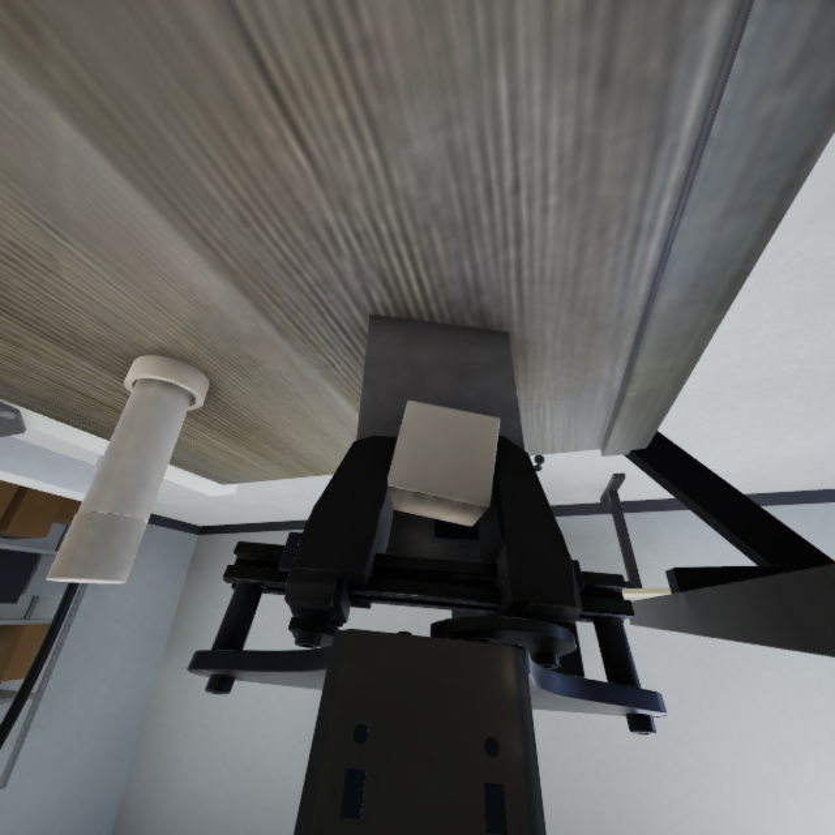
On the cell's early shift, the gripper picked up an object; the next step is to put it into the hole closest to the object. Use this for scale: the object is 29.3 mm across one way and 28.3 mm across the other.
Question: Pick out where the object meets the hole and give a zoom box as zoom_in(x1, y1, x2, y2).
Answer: zoom_in(320, 360, 620, 660)
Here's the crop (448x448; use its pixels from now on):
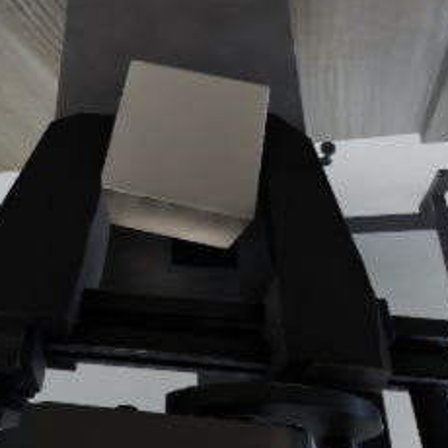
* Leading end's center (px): [177, 178]
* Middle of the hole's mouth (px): [232, 205]
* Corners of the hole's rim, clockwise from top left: [170, 144], [285, 153], [299, 271], [171, 265]
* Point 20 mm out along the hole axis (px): [258, 181]
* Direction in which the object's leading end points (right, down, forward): [-0.03, 0.44, 0.90]
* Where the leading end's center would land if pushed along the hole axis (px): [170, 189]

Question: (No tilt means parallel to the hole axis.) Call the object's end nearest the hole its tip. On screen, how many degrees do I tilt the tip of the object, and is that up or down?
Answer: 2°, down

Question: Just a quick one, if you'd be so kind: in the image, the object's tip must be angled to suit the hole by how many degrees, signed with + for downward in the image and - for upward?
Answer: +2°

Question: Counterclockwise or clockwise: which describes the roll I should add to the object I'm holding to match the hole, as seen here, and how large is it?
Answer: Counterclockwise, 11°.

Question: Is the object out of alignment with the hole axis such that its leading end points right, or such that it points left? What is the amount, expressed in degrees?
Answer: 7° right

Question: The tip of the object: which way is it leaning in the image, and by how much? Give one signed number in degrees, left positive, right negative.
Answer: -7°

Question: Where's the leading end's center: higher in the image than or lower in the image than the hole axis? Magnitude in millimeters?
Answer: 3.5 mm higher

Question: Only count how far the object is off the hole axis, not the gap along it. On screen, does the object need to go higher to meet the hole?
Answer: No

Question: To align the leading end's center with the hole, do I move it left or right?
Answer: Right

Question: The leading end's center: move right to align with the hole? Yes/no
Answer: Yes
